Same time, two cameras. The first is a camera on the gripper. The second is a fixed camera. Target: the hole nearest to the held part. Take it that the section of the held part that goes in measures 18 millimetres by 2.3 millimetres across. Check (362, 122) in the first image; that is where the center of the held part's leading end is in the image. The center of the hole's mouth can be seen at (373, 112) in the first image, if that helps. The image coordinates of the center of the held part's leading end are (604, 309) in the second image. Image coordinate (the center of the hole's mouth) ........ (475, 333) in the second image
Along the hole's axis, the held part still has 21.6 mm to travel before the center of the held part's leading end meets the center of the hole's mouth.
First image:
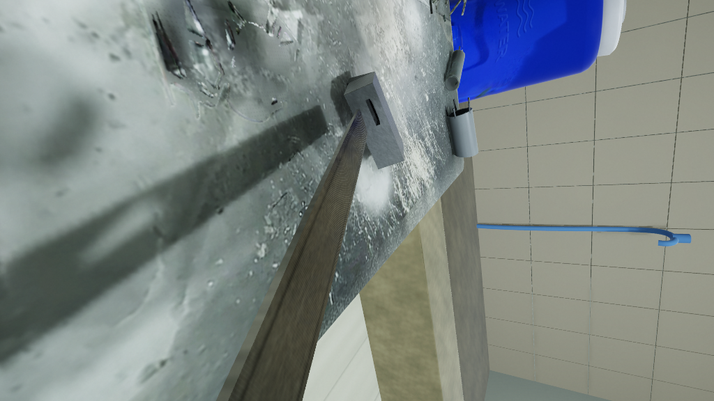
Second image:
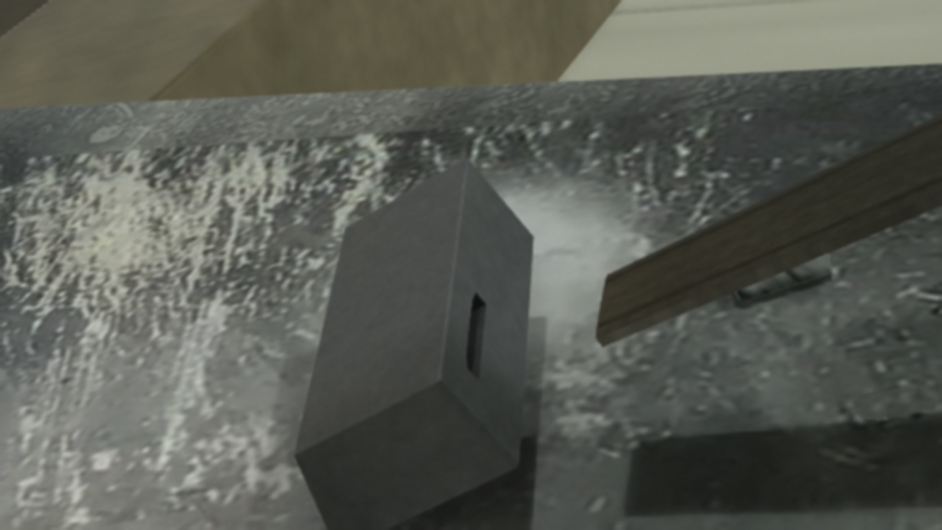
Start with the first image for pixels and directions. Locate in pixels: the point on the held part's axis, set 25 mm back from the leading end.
(357, 137)
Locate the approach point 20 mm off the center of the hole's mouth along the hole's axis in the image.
(371, 123)
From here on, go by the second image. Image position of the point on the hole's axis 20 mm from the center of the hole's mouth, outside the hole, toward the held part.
(579, 279)
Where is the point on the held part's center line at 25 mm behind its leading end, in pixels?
(746, 243)
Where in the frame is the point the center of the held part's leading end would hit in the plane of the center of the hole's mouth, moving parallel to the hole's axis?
(490, 366)
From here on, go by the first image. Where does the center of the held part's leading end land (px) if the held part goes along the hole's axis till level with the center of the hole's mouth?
(365, 109)
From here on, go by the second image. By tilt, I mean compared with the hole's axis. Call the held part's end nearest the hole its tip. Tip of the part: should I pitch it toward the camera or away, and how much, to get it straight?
Toward, 2°
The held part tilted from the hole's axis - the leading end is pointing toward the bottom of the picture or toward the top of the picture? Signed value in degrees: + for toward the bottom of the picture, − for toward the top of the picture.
-2
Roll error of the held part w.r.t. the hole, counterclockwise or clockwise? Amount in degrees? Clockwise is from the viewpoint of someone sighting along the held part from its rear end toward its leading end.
6 degrees clockwise
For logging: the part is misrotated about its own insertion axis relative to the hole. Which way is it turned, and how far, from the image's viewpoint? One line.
clockwise 6 degrees
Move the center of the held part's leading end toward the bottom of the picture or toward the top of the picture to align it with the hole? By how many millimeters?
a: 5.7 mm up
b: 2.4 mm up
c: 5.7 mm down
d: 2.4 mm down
a
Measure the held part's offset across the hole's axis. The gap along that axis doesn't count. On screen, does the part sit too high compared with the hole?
No
